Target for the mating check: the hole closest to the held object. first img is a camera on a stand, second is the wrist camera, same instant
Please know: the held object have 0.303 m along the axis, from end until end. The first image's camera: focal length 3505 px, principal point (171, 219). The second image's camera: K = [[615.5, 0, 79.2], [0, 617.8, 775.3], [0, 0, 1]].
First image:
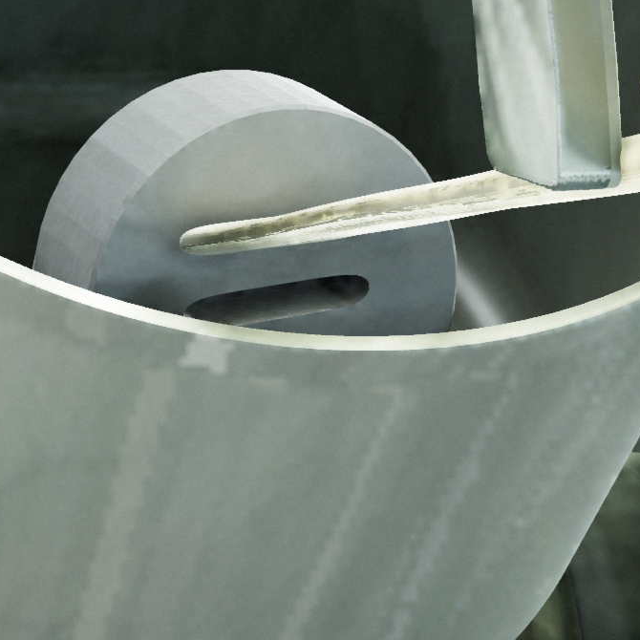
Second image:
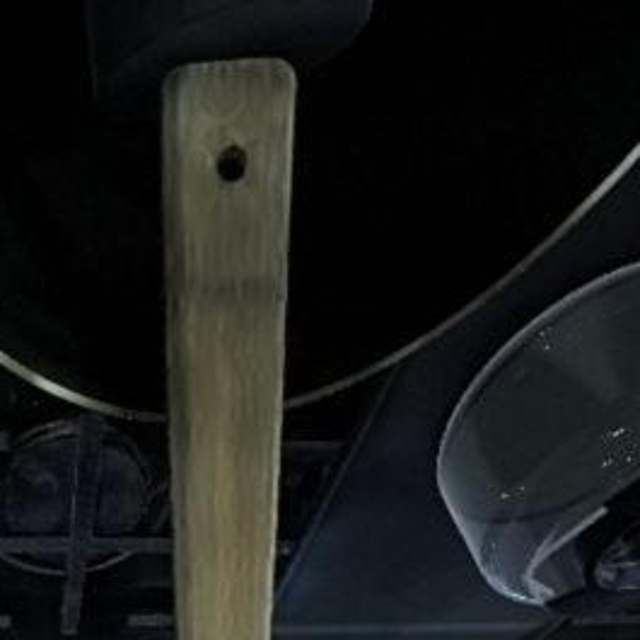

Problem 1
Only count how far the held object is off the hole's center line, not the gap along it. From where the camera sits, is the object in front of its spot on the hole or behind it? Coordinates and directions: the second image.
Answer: in front
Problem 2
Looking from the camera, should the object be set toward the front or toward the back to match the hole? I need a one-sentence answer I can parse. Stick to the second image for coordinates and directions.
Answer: It should be set toward the back.
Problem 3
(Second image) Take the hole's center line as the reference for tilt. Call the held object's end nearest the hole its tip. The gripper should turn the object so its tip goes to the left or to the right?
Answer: So the tip goes to the left.
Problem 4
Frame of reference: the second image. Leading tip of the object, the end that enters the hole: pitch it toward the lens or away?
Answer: Toward the lens
